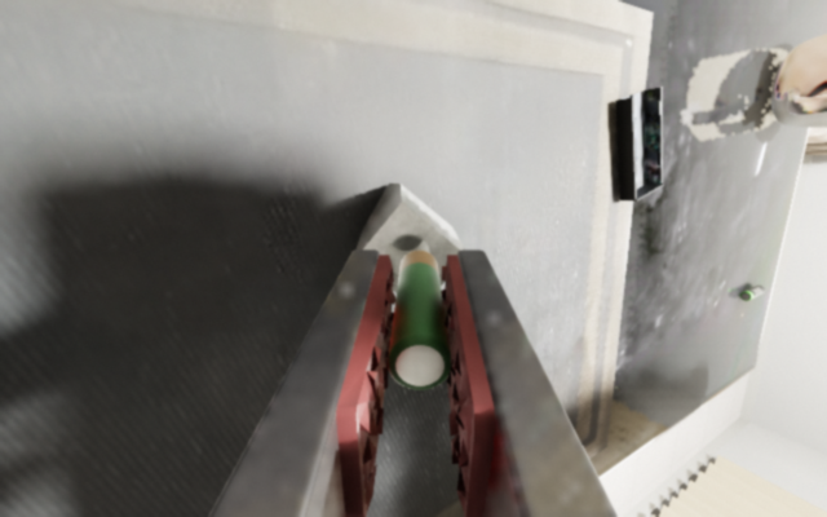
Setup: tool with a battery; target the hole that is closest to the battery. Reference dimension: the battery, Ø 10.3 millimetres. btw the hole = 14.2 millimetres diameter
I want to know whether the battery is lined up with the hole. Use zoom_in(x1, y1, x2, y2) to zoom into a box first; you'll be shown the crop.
zoom_in(320, 190, 500, 370)
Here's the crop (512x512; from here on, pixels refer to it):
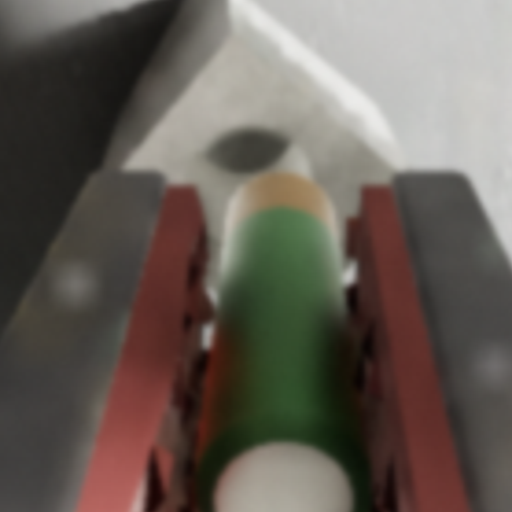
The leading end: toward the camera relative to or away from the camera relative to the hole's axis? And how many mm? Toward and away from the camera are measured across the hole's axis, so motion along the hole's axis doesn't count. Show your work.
Leading end at [280, 216], hole at [249, 188]
Gap along the axis ≈ 14.6 mm
Pushed straight in, it lands at [272, 169]
Its miss has a component of 15.4 px toward the camera
Scale that way ≈ 8.61 px/mm
Offset = 15.4 / 8.61 = 1.8 mm
So: Toward, 1.8 mm
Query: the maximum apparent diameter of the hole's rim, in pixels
129 px
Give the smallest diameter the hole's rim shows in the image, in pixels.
121 px
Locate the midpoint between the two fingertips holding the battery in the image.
[278, 286]
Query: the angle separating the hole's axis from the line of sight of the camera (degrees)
19°
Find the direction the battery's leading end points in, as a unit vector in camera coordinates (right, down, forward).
[0.01, -0.34, 0.94]
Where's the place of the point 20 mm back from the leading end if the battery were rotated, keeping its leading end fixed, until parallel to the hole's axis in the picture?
[295, 307]
